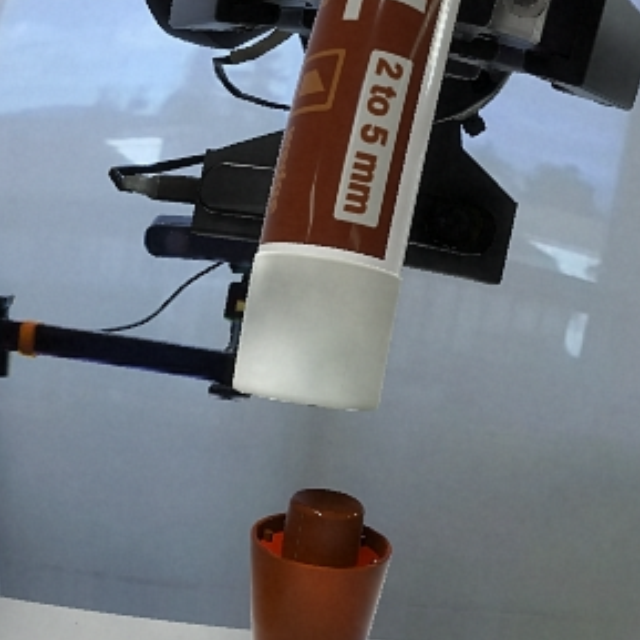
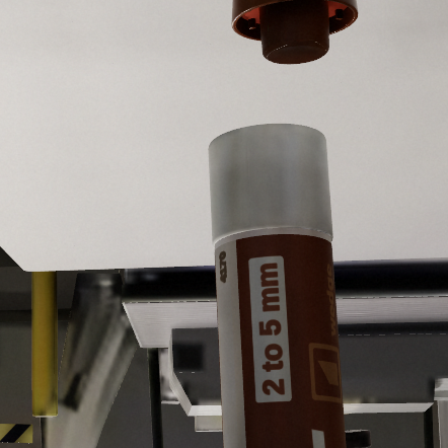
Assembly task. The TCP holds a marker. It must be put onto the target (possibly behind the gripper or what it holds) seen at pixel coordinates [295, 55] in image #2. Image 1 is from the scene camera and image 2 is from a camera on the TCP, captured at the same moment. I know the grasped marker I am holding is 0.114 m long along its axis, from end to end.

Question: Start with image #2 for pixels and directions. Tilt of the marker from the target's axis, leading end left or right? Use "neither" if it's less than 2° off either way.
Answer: neither
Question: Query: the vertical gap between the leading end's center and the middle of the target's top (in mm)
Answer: 13
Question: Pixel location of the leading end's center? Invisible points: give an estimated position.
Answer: (266, 143)
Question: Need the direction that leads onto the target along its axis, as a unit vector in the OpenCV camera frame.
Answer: [-0.01, -0.99, 0.15]
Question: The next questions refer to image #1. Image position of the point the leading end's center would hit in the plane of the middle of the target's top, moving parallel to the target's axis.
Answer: (290, 500)
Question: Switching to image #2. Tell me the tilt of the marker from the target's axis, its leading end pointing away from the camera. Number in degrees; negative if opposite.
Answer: 5
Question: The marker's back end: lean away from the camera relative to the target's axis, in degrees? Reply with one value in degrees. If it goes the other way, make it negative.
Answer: -5
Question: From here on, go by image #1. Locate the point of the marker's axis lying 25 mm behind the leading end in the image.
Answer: (343, 194)
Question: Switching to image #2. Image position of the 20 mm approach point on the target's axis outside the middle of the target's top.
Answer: (301, 183)
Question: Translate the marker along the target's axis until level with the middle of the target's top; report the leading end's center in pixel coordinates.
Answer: (263, 61)
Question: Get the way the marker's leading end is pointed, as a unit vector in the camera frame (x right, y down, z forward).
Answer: [-0.01, -0.97, 0.24]
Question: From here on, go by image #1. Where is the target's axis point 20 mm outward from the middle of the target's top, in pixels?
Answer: (353, 345)
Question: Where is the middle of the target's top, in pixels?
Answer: (327, 499)
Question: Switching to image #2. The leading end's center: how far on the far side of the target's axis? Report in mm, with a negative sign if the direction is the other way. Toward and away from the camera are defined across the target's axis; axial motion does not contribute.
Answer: 2
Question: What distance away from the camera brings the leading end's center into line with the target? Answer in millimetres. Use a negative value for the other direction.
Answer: -2
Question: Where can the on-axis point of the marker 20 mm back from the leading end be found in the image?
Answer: (273, 269)
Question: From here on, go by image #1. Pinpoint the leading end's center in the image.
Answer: (305, 398)
